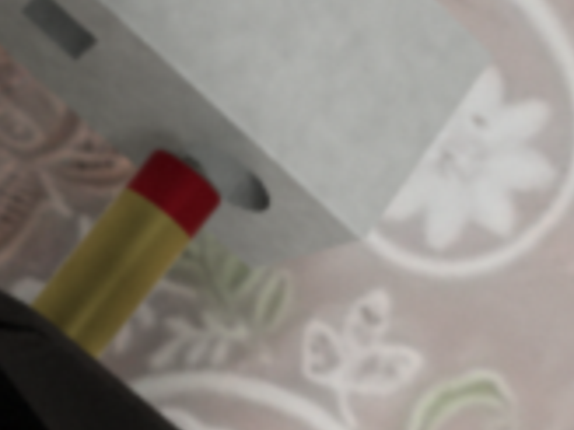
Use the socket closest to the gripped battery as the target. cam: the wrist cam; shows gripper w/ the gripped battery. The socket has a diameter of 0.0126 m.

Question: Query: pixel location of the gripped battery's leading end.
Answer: [196, 164]
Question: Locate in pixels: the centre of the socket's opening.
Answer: [226, 177]
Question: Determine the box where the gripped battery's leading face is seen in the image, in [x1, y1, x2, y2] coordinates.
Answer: [165, 138, 228, 189]
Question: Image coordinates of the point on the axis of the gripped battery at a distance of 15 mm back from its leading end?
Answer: [119, 262]
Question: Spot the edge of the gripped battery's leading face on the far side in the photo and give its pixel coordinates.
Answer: [192, 170]
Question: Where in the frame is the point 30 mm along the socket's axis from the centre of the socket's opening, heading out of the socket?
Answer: [83, 366]
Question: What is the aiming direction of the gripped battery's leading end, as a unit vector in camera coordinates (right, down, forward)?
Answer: [0.62, -0.78, 0.11]
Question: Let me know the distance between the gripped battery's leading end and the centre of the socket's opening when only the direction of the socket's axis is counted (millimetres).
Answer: 3 mm
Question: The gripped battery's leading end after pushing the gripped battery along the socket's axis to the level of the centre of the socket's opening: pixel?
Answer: [211, 145]
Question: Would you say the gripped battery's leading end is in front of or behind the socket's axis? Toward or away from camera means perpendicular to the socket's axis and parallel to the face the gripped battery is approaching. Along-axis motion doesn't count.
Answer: In front
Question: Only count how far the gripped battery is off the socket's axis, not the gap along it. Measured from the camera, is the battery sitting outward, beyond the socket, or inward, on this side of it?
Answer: Inward
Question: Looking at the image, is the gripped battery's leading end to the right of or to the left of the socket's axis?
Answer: Left
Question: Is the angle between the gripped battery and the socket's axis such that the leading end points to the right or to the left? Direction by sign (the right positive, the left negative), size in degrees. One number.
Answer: 1.1
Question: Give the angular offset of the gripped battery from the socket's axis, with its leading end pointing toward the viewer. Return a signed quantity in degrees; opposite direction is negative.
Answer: 11.6
